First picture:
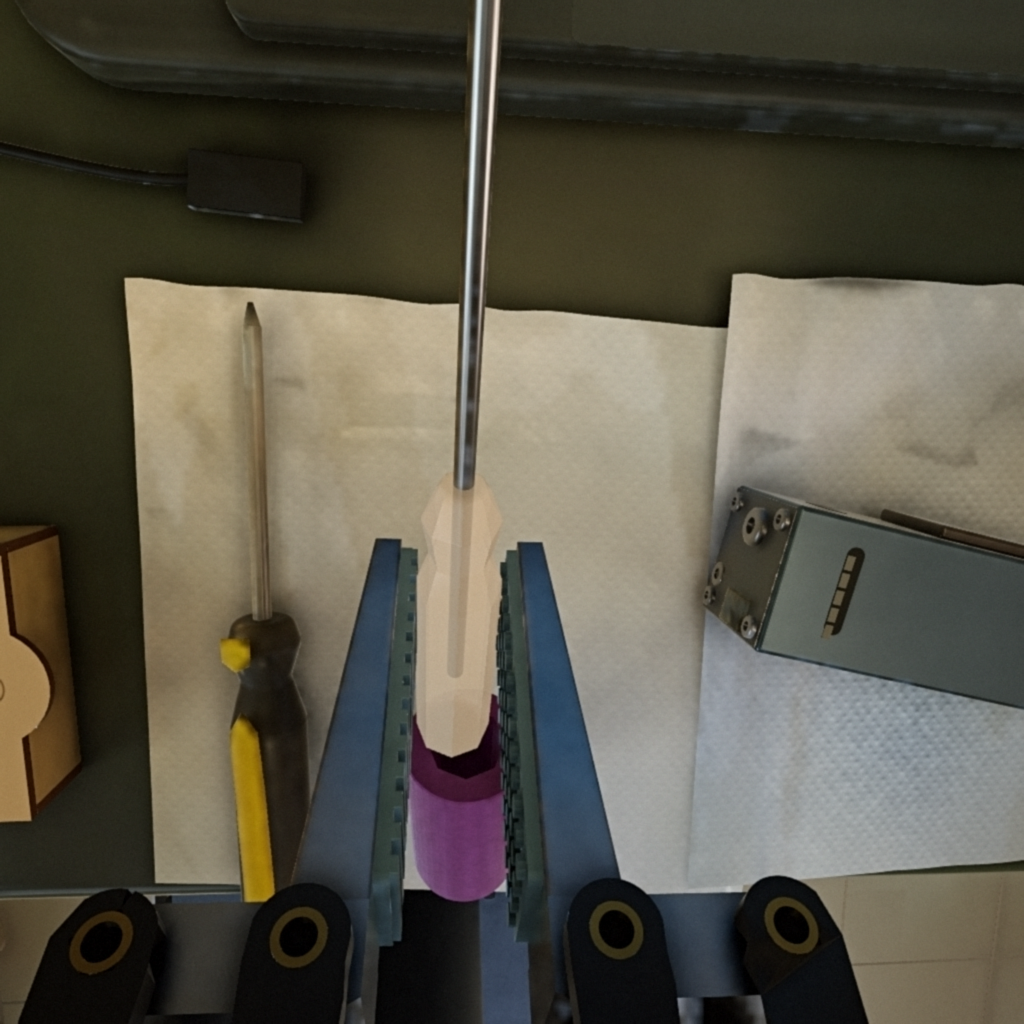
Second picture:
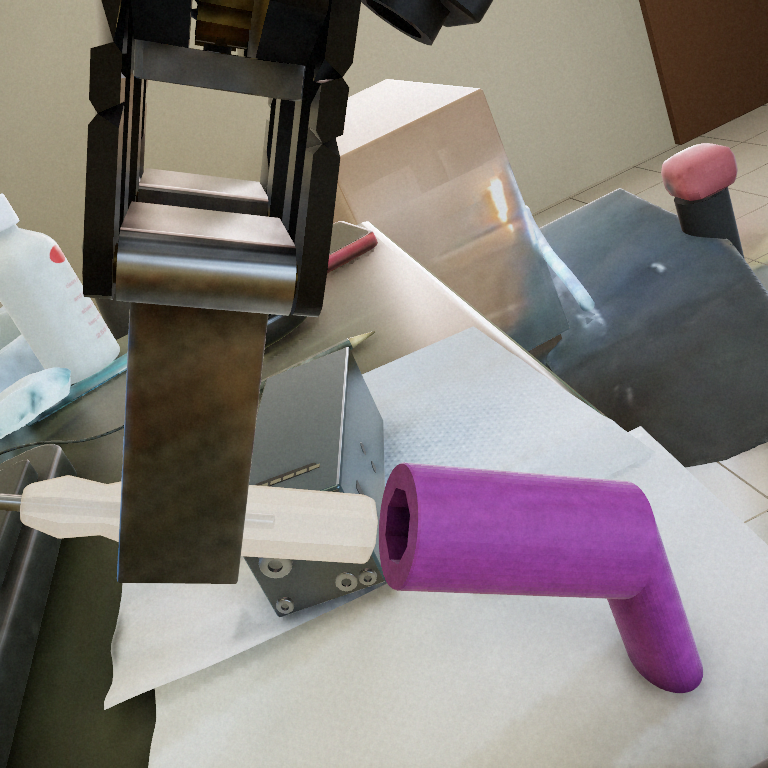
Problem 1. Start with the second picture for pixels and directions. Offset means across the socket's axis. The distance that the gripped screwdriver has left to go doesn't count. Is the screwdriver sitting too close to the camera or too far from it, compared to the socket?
Too close
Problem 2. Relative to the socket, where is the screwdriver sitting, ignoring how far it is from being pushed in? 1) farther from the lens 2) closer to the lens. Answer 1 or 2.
2
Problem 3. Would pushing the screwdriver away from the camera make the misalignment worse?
No
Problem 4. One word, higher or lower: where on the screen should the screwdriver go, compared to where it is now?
higher
